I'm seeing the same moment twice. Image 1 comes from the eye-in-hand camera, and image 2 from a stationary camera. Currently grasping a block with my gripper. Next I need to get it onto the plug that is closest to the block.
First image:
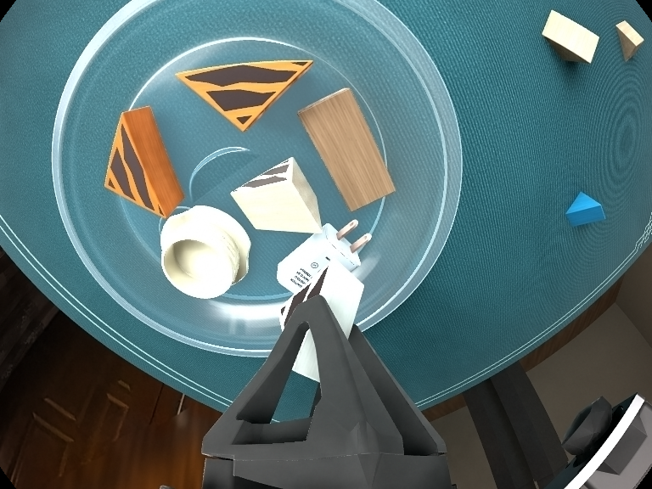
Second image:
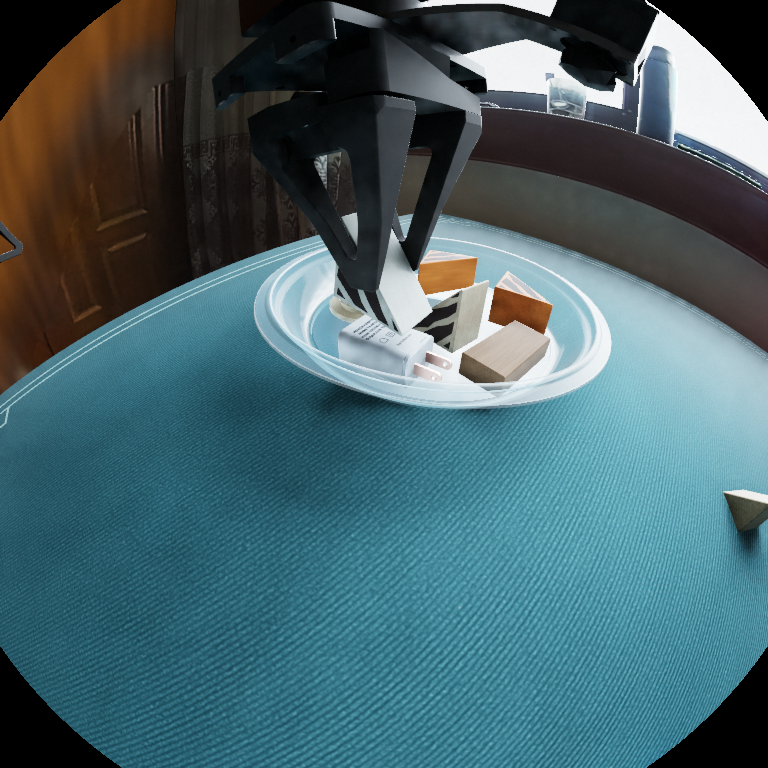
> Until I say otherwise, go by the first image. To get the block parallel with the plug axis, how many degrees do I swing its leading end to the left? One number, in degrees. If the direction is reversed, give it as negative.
-12
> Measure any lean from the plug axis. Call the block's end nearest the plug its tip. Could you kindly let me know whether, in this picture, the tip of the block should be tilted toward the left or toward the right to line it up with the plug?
The tip should be tilted toward the right.
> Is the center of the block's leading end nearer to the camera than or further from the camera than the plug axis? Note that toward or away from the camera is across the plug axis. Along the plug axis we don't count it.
further
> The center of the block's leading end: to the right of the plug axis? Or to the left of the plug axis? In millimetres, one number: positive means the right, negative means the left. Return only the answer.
0.1
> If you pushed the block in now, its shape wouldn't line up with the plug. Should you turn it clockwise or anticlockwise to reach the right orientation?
Turn it anticlockwise.
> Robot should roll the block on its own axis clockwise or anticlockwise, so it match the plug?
anticlockwise
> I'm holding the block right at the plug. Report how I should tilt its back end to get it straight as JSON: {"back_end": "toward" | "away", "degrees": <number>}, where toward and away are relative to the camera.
{"back_end": "away", "degrees": 5}
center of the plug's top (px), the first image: (318, 274)
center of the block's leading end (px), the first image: (321, 297)
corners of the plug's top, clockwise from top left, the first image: (277, 283), (331, 239), (361, 266), (308, 304)
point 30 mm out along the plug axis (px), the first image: (322, 312)
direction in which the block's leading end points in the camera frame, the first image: [-0.29, -0.43, 0.86]
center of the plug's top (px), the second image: (385, 332)
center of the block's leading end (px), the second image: (383, 303)
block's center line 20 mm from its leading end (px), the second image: (390, 268)
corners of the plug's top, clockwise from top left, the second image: (337, 331), (366, 311), (434, 334), (409, 358)
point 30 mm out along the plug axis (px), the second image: (386, 278)
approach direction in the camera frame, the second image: [-0.01, 0.76, 0.65]
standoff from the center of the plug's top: 17.2 mm
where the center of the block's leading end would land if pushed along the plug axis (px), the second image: (382, 333)
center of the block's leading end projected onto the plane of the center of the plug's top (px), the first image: (319, 277)
